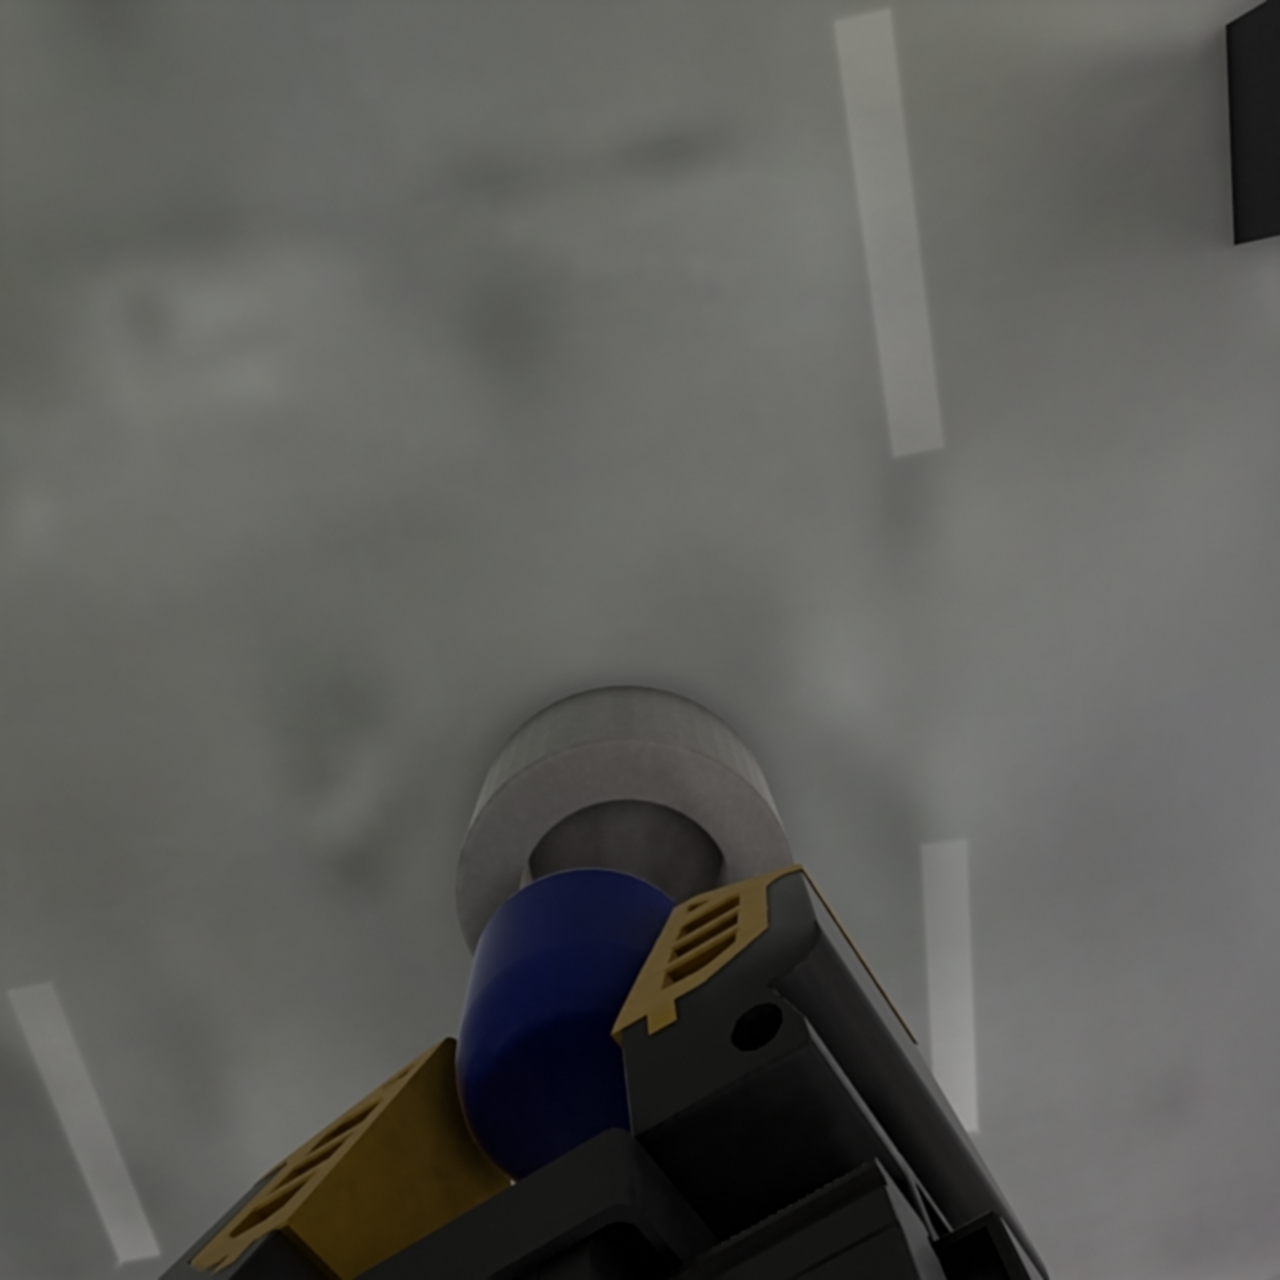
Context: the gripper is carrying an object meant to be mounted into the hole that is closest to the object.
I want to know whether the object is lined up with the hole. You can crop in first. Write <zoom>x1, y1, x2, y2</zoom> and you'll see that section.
<zoom>330, 690, 880, 1240</zoom>
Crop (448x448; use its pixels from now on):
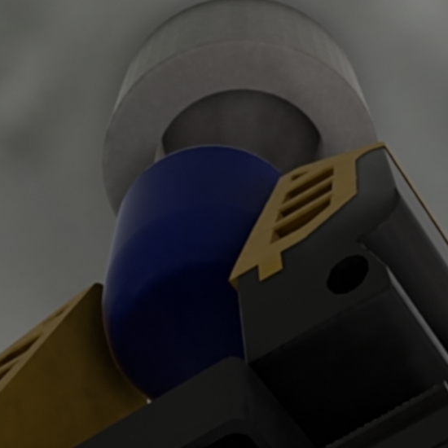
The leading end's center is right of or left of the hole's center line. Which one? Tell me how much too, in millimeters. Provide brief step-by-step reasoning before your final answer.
Leading end at (210, 224), hole at (241, 169)
Gap along the axis ≈ 16.7 mm
Pushed straight in, it lands at (212, 186)
Its miss has a component of 28.3 px left
Scale that way ≈ 3.88 px/mm
Offset = 28.3 / 3.88 = 7.3 mm
=> left, 7.3 mm
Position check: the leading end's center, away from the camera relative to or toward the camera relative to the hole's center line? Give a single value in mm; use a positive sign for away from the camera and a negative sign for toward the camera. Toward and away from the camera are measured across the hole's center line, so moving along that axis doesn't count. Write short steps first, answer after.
Leading end at (210, 224), hole at (241, 169)
Gap along the axis ≈ 16.7 mm
Pushed straight in, it lands at (212, 186)
Its miss has a component of 18.1 px away from the camera
Scale that way ≈ 3.47 px/mm
Offset = 18.1 / 3.47 = 5.2 mm
=> 5.2
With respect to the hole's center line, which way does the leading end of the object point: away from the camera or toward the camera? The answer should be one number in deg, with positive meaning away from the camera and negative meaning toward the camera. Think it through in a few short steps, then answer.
If it were straight, the object would be seen about 34° from end-on
It's seen about 33° from end-on
Its rear end leans 34 - 33 = 1° toward the camera, so its leading end points away from the camera
=> 1
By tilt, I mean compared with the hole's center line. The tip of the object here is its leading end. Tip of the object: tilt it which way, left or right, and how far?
2° to the right
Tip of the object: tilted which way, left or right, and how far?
2° to the left
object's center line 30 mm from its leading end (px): (210, 311)
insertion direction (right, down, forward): [-0.02, -0.26, 0.97]
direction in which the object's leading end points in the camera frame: [-0.05, -0.25, 0.97]
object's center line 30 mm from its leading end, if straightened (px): (206, 312)
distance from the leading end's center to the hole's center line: 9.0 mm
